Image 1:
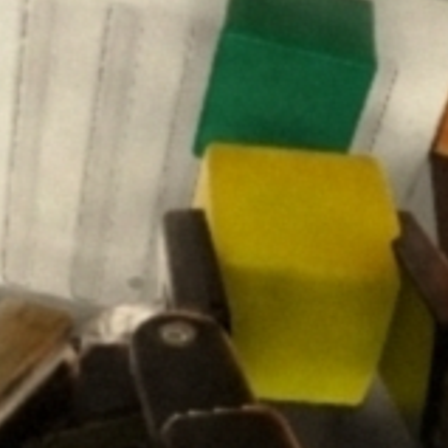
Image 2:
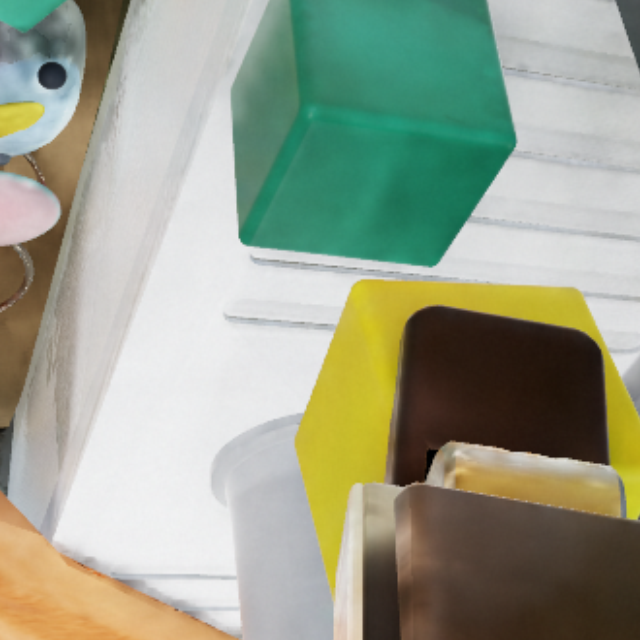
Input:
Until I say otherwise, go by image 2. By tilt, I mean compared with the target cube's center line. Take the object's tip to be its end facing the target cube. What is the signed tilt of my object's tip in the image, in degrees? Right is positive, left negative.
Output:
-7°
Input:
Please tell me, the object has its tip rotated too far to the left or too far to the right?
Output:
Too far to the left.
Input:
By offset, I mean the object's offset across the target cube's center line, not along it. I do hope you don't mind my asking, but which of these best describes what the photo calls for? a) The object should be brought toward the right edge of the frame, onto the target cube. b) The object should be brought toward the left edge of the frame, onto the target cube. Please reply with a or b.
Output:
b
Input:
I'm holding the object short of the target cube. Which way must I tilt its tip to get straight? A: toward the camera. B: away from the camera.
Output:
A
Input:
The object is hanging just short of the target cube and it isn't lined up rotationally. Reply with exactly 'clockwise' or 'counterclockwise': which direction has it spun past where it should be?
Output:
counterclockwise
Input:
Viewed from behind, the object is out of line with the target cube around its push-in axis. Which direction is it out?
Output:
Counterclockwise
